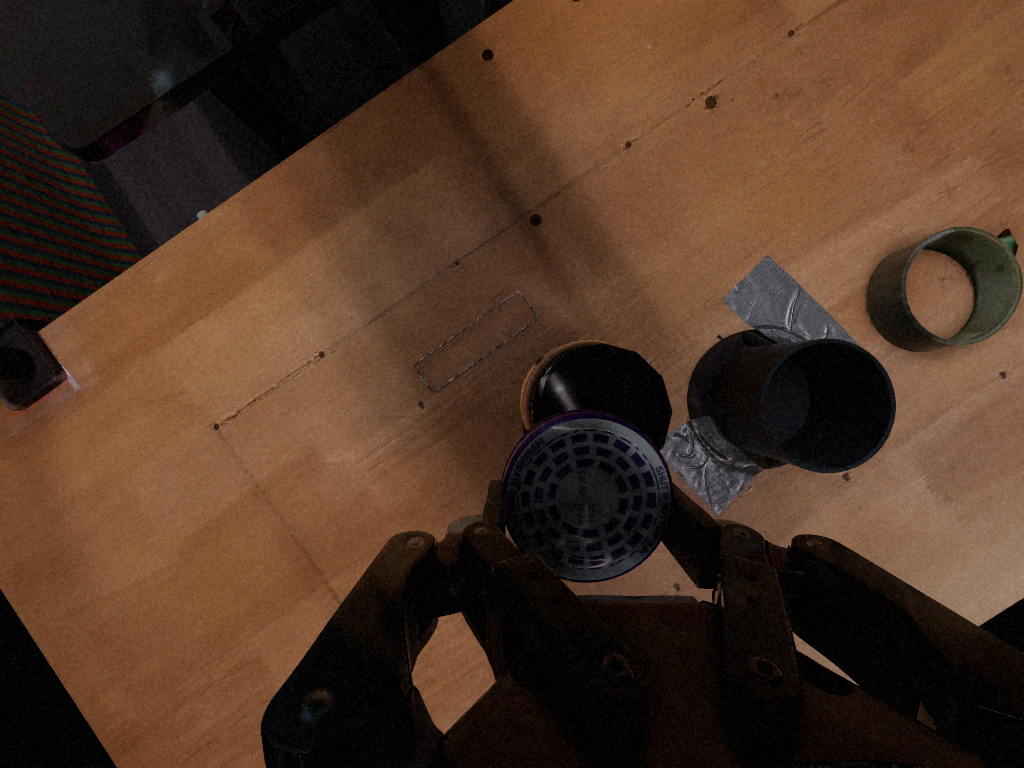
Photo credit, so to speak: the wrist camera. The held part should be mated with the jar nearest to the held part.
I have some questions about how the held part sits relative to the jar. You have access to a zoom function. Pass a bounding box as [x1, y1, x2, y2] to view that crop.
[420, 270, 850, 700]
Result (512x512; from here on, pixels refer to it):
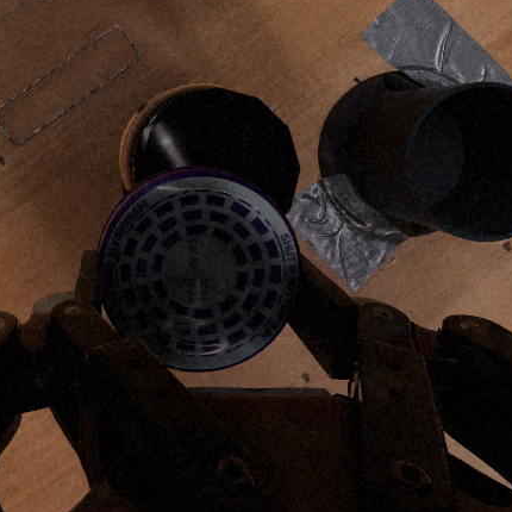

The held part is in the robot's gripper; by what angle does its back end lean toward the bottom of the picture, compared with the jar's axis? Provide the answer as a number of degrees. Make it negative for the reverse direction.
2.6

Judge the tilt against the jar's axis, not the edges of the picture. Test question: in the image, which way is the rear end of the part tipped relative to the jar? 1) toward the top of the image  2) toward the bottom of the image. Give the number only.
2

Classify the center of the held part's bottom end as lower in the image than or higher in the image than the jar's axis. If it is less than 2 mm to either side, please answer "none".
lower

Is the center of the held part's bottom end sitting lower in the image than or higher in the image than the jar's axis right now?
lower

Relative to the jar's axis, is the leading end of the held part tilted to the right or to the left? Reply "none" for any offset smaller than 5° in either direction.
none

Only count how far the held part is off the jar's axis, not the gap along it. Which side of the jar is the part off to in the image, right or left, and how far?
Left, 10.2 mm

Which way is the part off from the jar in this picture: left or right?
left
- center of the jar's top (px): (216, 170)
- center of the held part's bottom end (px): (194, 264)
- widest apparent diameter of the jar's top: 166 px
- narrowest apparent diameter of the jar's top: 161 px
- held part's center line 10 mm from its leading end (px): (201, 274)
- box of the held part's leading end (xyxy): [96, 165, 293, 360]
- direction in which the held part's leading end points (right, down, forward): [-0.01, -0.05, 1.00]
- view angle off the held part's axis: 21.6°

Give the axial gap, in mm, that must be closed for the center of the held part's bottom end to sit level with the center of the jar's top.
Hard to tell from nearly end-on: probably 0 to 16 mm. A look from the side would settle it.
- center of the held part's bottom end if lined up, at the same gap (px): (225, 173)
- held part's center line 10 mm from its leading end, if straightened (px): (199, 273)
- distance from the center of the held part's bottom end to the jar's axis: 32.2 mm
